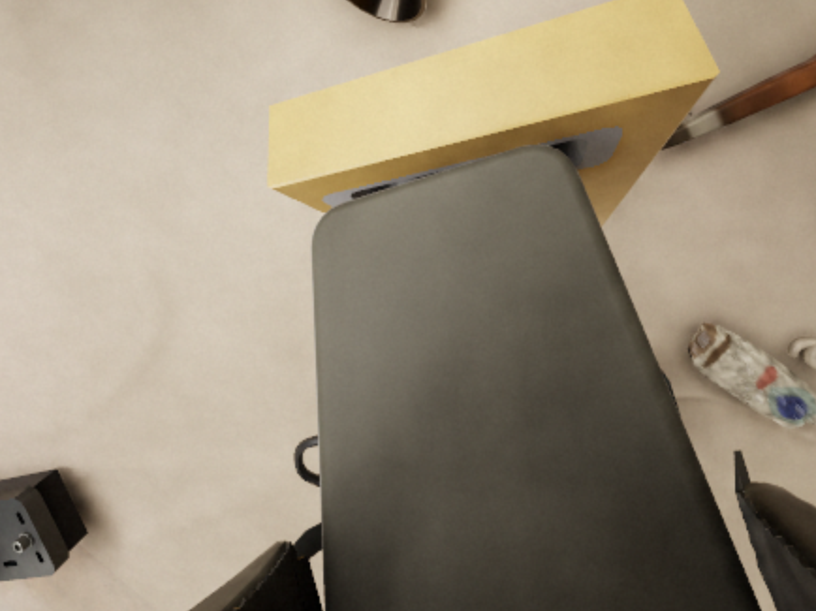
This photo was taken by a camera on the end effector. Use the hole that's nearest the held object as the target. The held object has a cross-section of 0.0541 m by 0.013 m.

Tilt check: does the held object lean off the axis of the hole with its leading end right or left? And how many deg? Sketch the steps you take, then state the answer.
Leading end at [433, 184]
50 mm back along its center line: [494, 474]
If it were straight, that would be at [476, 468]
The difference has a component of 18.5 px right
At about 6.39 px/mm, that's 18.5 / 6.39 = 2.9 mm
Its rear end leans asin(2.9 / 50) = 3° that way, so its leading end points left
Answer: 3 deg left
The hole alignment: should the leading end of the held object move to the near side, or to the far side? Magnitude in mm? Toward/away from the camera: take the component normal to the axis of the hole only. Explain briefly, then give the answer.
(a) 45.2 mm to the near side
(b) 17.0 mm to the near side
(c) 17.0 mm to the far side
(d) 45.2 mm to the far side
Leading end at [433, 184], hole at [466, 179]
Gap along the axis ≈ 6.2 mm
Pushed straight in, it lands at [429, 157]
Its miss has a component of 27.8 px to the near side
Scale that way ≈ 1.64 px/mm
Offset = 27.8 / 1.64 = 17.0 mm
Answer: c
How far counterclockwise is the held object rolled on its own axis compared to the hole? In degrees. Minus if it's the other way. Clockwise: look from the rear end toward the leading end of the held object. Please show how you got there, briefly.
Across its leading end, its midline runs from [334, 214] to [545, 149]
Matched to the hole, that would run from [333, 214] to [545, 150]
So it's rolled about 1° counterclockwise
Answer: +1
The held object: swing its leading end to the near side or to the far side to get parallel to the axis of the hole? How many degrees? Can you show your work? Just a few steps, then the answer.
Leading end at [433, 184]
50 mm back along its center line: [494, 474]
If it were straight, that would be at [476, 468]
The difference has a component of 10.9 px to the near side
At about 2.46 px/mm, that's 10.9 / 2.46 = 4.4 mm
Its rear end leans asin(4.4 / 50) = 5° that way, so its leading end points to the far side
Answer: 5 deg to the near side
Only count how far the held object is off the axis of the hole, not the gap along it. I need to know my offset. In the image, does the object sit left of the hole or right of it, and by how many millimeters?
Left of it, 7.6 mm
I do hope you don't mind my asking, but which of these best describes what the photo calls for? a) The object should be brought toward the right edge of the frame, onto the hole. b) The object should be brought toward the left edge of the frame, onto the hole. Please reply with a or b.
a
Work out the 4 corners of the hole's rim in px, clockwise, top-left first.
[345, 194], [590, 135], [581, 166], [374, 212]
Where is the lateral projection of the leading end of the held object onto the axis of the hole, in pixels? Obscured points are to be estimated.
[470, 202]
